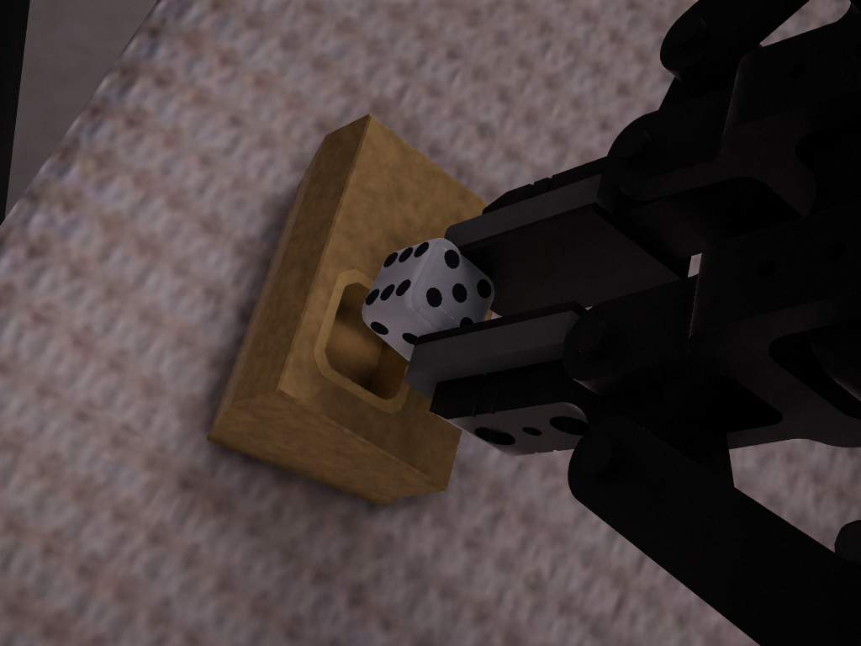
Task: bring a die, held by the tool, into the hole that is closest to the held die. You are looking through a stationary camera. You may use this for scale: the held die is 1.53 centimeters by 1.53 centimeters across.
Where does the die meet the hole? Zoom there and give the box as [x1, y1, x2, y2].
[170, 130, 510, 470]
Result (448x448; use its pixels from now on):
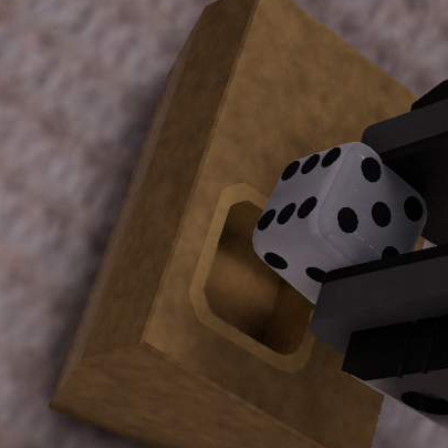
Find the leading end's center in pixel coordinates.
(301, 237)
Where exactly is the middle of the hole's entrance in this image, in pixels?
(265, 278)
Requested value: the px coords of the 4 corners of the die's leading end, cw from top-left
(283, 157), (360, 226), (319, 316), (238, 248)
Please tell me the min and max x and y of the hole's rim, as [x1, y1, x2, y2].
[198, 191, 327, 364]
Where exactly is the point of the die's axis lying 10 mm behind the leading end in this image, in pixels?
(352, 222)
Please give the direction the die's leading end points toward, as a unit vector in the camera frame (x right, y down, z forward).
[-0.65, 0.17, 0.74]
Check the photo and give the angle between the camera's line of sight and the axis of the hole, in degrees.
41
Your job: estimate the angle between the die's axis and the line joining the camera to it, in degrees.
41
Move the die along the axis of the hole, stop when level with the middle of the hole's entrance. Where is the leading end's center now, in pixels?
(235, 257)
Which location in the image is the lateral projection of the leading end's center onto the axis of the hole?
(332, 258)
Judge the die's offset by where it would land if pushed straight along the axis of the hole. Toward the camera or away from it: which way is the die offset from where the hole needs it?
Toward
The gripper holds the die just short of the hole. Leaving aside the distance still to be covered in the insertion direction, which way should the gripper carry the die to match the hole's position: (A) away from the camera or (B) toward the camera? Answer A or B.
A
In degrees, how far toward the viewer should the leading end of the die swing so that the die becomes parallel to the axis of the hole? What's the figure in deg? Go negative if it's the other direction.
+1
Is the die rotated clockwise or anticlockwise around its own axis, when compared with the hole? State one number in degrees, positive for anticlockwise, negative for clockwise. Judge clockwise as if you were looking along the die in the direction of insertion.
-8
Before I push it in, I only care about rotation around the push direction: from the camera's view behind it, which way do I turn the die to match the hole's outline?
Counterclockwise
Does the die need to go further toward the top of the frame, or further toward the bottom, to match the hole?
Further toward the bottom
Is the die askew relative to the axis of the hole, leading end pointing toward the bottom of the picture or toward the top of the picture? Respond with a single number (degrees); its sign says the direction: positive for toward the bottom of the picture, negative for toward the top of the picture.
-1
